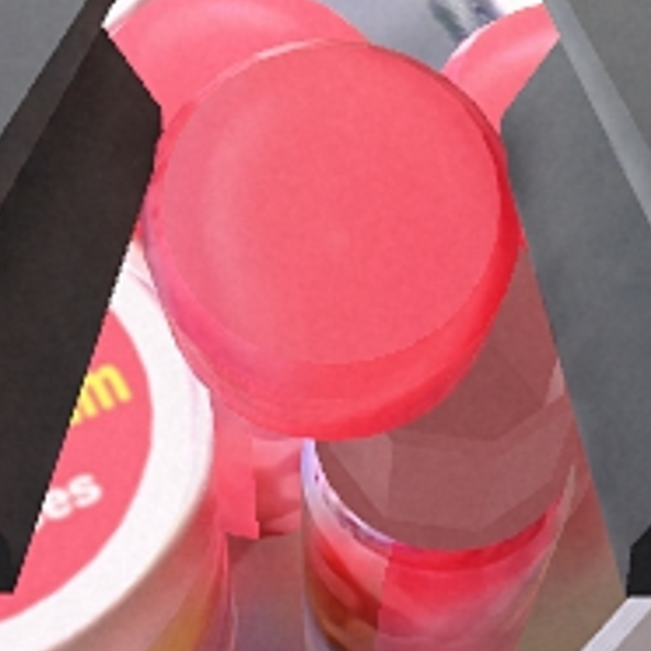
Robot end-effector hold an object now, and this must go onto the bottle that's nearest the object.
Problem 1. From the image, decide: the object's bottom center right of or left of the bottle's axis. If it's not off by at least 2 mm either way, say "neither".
left
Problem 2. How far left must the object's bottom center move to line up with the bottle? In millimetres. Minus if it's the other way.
-11.9
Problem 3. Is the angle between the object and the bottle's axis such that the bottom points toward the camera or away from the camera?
away
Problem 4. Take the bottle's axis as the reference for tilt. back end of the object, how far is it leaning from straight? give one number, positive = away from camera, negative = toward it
-14°
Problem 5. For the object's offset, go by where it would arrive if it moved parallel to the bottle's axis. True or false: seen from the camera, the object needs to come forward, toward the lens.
True
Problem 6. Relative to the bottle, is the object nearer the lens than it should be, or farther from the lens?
Farther
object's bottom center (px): [330, 277]
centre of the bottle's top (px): [460, 340]
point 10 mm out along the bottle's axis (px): [470, 283]
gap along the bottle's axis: 7.3 mm
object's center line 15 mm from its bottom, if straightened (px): [332, 177]
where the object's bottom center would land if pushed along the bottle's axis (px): [330, 318]
